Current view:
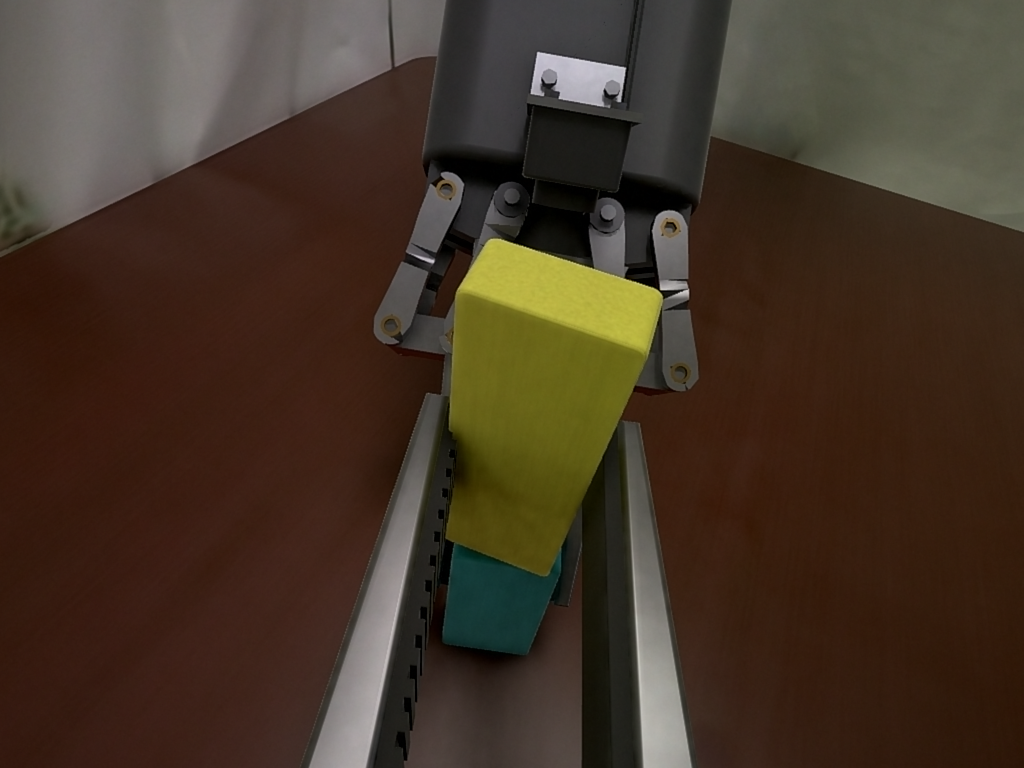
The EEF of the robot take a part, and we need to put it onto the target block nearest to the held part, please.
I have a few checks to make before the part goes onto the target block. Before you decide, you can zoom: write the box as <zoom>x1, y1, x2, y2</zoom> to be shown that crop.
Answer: <zoom>210, 130, 680, 600</zoom>
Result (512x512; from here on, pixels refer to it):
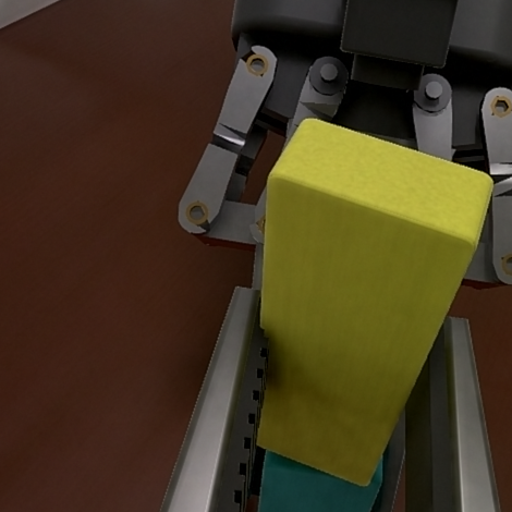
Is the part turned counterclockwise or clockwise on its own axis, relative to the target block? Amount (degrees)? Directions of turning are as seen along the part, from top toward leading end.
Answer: Clockwise, 14°
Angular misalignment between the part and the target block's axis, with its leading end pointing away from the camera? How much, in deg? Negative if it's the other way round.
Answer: 6
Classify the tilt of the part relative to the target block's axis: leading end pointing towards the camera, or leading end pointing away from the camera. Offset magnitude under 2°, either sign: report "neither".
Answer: Away
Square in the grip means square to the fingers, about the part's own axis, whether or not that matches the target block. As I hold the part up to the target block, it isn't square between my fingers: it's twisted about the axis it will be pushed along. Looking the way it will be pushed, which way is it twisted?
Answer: Clockwise
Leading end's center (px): x=319, y=442
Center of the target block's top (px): x=325, y=446
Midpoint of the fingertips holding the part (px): x=344, y=344
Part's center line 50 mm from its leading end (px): x=346, y=329
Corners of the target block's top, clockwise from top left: x=273, y=412, x=383, y=428, x=382, y=482, x=263, y=465
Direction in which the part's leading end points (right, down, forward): [-0.11, 0.60, 0.79]
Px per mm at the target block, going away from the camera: 3.7
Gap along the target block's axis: 2 mm
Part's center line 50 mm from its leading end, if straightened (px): x=350, y=306
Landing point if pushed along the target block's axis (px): x=318, y=446
